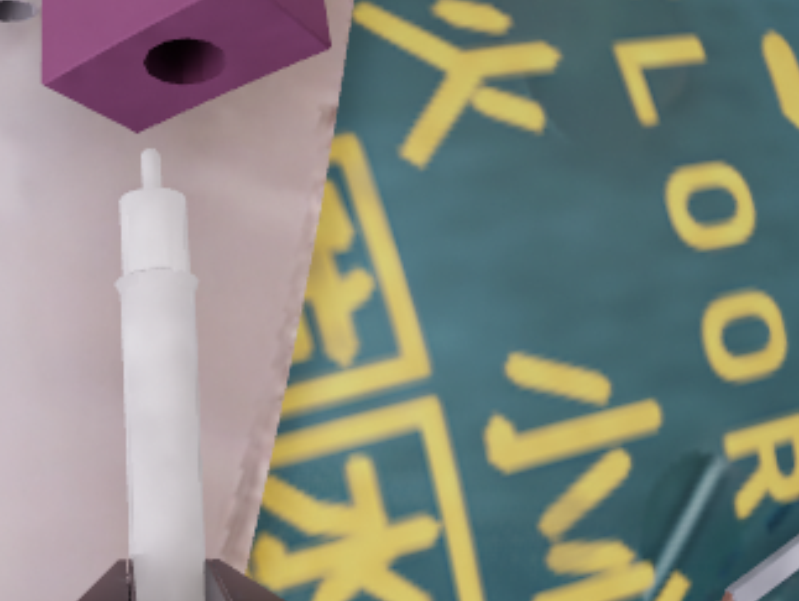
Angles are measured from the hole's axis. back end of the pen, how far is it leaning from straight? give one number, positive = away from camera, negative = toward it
+5°

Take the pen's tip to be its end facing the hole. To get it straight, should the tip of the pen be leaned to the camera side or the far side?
Lean it 5° to the far side.

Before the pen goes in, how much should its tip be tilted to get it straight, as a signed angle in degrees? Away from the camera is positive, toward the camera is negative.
+5°

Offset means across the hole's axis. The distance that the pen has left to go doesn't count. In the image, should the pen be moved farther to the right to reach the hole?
Yes

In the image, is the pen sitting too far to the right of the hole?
No
